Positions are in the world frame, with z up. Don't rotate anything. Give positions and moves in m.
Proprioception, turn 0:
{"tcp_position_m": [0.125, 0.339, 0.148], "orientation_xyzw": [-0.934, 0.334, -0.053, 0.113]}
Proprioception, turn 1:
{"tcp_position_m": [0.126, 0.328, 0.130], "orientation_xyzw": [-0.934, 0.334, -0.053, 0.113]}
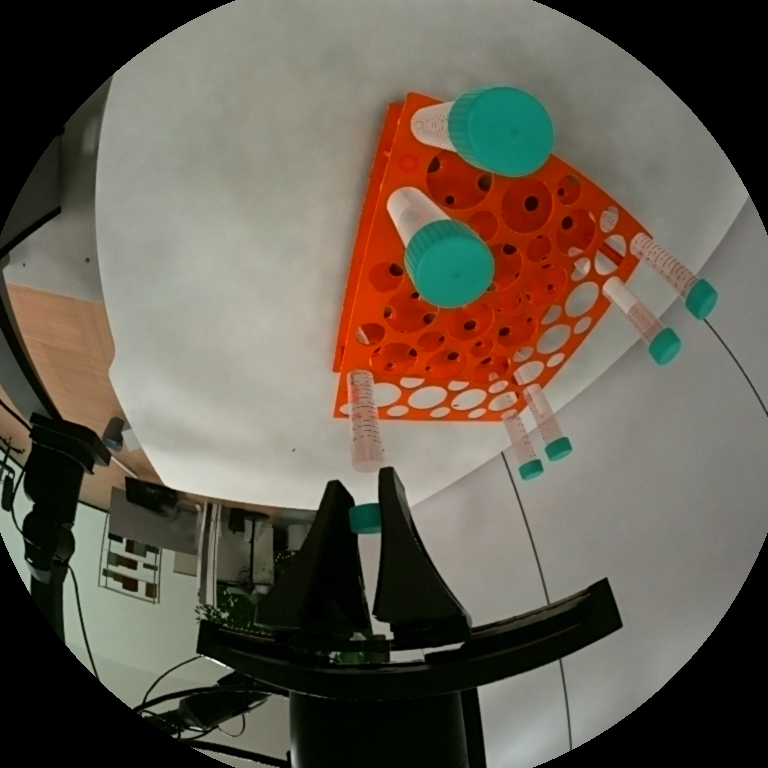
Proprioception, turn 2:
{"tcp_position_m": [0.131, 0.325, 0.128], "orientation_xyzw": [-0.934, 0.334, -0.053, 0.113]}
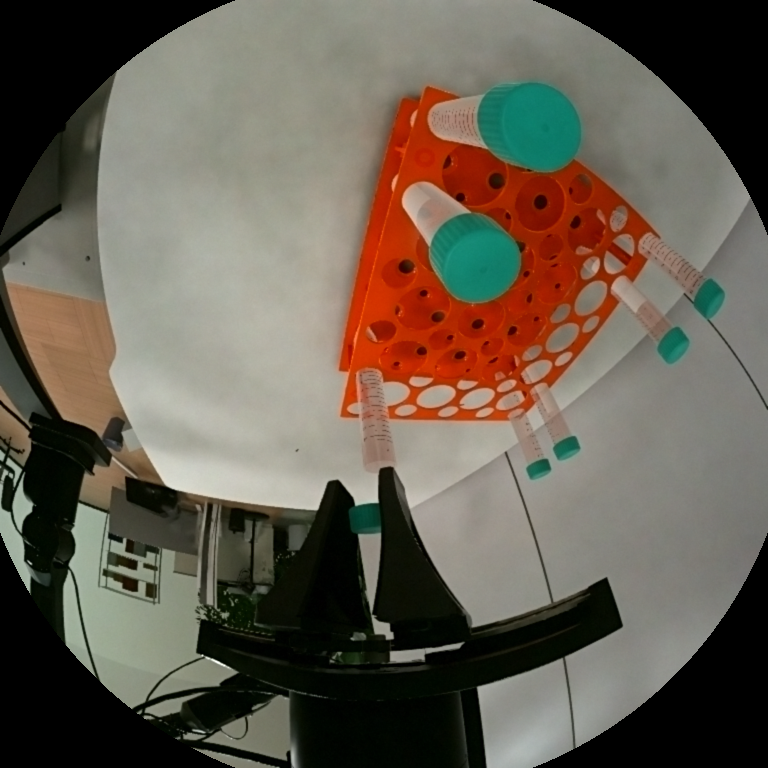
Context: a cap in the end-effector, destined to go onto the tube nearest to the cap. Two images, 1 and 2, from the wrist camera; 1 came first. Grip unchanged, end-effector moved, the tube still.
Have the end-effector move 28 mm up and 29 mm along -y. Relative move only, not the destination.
[0.000, -0.029, 0.028]
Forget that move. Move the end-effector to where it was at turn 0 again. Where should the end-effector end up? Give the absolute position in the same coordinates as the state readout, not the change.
[0.125, 0.339, 0.148]
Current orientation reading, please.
[-0.934, 0.334, -0.053, 0.113]
